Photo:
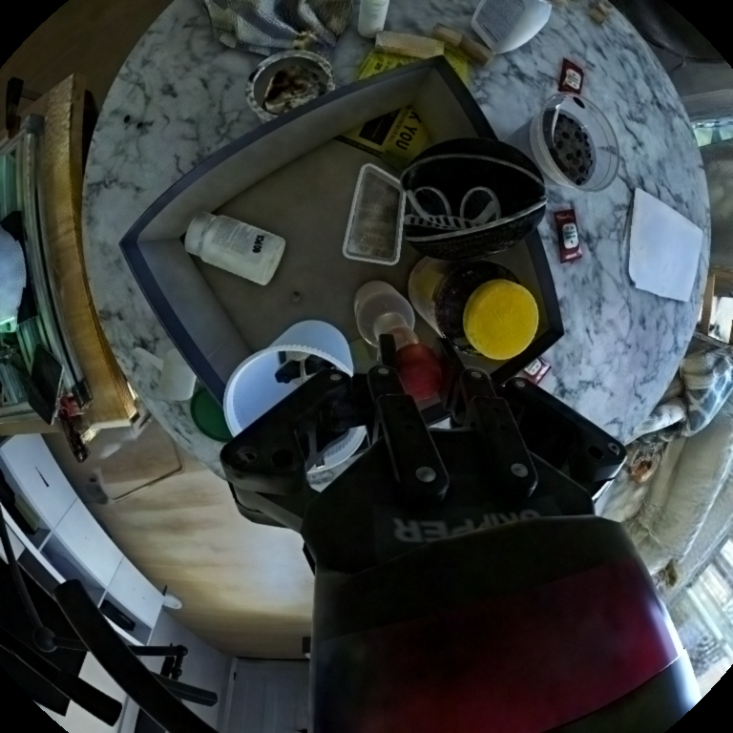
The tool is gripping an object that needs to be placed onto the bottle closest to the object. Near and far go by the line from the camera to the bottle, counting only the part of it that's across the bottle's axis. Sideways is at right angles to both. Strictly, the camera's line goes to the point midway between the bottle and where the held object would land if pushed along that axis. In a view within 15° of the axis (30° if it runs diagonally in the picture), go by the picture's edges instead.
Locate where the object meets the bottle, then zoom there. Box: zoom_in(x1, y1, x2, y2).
zoom_in(350, 290, 470, 410)
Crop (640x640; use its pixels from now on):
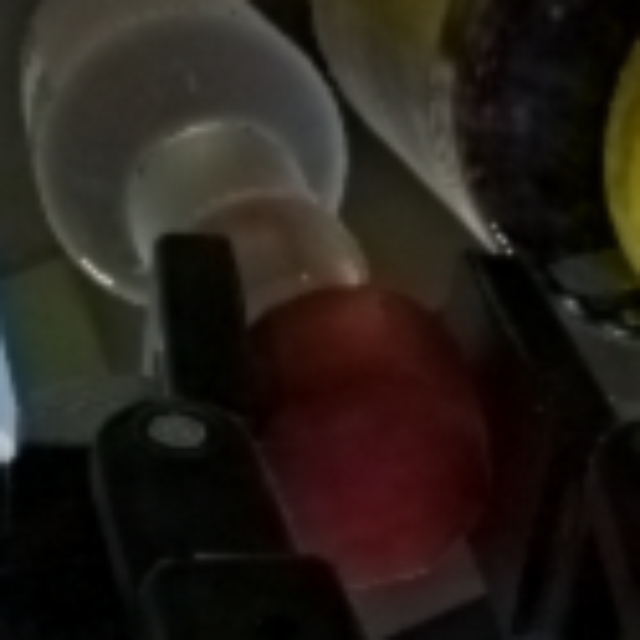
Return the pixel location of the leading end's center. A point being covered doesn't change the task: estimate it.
(339, 394)
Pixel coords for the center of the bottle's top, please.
(292, 352)
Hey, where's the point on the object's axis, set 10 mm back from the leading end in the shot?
(354, 458)
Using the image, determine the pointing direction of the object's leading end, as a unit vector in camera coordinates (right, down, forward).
[-0.02, -0.58, 0.81]
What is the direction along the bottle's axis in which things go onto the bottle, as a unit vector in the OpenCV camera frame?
[-0.07, -0.37, 0.92]
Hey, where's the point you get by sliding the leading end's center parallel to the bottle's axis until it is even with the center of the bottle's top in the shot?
(285, 295)
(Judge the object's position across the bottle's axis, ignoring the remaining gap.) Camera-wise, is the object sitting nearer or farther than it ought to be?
nearer
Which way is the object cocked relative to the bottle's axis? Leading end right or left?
right
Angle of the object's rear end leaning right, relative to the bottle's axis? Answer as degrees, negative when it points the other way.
-9
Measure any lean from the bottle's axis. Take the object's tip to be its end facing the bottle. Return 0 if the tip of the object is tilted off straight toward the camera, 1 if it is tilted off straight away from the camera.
0
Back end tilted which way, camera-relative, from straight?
Away from the camera.
